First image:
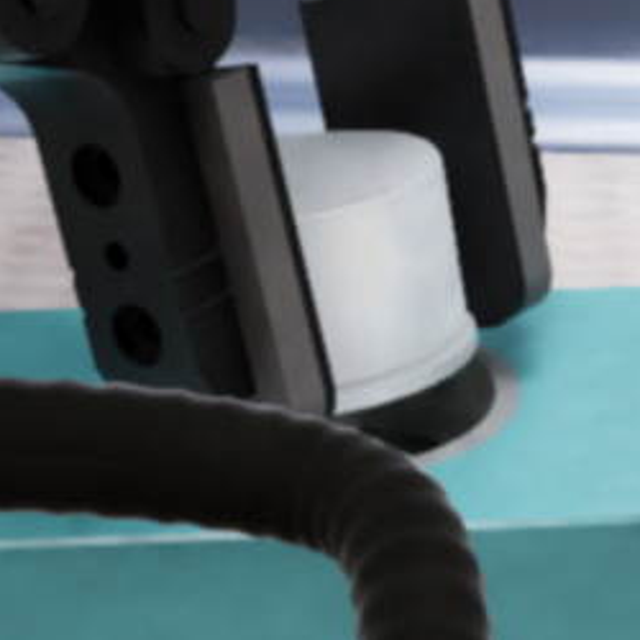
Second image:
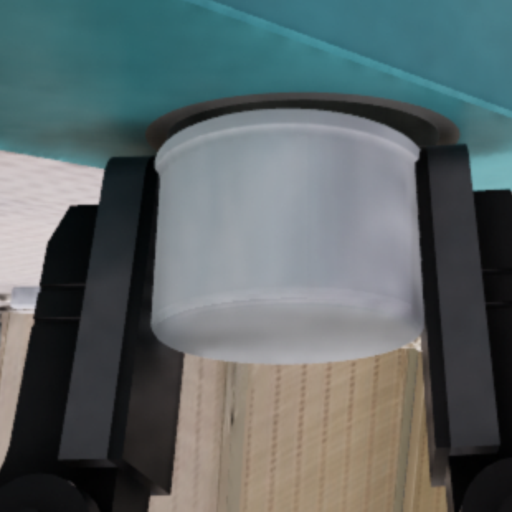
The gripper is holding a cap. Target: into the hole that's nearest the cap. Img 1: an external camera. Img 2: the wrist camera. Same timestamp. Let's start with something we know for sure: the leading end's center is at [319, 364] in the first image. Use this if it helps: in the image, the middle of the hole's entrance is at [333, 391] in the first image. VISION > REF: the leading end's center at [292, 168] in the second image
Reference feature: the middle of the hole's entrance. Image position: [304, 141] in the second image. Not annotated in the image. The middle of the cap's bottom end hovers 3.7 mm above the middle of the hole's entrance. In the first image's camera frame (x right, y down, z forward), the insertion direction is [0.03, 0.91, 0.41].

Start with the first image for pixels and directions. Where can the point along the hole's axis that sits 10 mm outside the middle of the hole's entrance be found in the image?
[330, 306]
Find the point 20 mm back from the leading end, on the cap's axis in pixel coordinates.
[290, 184]
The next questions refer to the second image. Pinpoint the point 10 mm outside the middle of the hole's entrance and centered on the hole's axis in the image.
[304, 218]
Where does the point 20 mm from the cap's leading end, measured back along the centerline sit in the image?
[290, 324]
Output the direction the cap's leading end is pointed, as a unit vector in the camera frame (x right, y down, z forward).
[-0.03, -0.90, 0.44]
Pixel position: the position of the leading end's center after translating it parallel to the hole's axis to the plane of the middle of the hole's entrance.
[292, 141]
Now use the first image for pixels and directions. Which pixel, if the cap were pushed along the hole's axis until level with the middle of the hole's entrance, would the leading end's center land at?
[320, 395]
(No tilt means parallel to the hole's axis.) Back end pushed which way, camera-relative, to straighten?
Toward the camera.
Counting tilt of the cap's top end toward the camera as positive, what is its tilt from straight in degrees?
-7°
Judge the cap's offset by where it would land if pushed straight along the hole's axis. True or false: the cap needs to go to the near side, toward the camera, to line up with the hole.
False
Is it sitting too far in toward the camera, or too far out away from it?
Too far in toward the camera
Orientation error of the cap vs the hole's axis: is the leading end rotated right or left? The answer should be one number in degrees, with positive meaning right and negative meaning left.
7
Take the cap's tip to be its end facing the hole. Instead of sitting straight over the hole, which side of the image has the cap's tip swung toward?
Right
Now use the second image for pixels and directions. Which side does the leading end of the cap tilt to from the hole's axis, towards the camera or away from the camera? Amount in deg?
Away, 10°
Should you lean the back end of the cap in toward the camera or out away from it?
away
